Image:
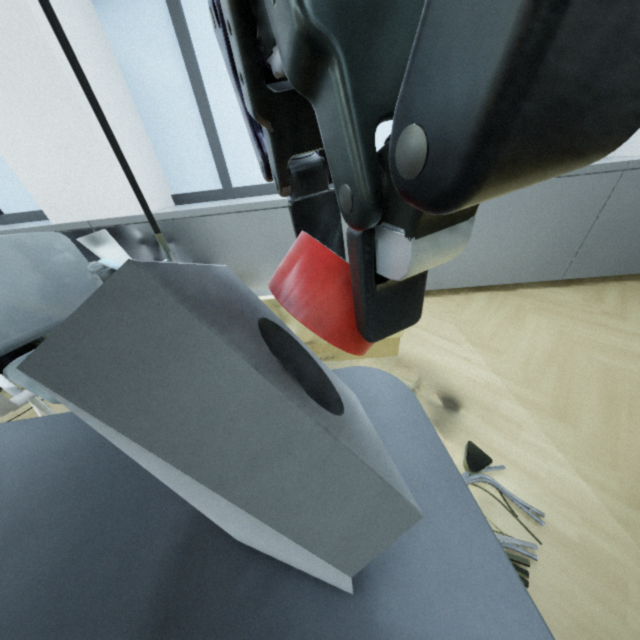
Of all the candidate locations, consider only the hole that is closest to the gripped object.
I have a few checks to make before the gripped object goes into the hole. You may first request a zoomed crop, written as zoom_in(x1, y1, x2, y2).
zoom_in(210, 200, 470, 460)
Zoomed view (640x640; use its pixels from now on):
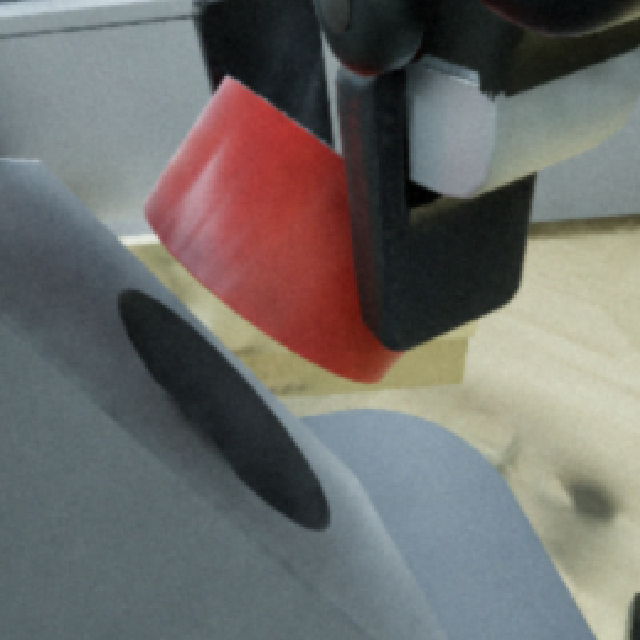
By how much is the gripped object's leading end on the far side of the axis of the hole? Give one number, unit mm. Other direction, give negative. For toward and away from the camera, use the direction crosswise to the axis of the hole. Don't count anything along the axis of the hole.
1.7
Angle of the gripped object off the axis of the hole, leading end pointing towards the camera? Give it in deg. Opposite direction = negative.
-12
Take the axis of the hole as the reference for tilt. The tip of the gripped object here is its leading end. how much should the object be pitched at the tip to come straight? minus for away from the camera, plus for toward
+12°
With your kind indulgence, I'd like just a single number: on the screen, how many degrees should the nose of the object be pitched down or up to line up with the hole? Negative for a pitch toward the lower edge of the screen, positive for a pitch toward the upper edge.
+10°
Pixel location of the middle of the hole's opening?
(228, 400)
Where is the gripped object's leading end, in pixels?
(267, 285)
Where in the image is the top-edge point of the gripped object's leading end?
(157, 198)
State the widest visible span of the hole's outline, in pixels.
312
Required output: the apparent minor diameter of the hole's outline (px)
73
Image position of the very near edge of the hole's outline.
(201, 440)
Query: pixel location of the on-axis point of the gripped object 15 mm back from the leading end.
(318, 217)
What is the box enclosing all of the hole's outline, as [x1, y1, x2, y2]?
[118, 289, 330, 530]
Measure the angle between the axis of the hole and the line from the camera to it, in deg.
77
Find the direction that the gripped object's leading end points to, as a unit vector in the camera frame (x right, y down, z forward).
[-0.59, 0.78, 0.23]
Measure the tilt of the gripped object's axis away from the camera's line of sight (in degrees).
77
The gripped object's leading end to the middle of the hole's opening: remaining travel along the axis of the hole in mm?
18.7 mm
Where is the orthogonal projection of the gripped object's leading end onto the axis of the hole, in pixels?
(307, 329)
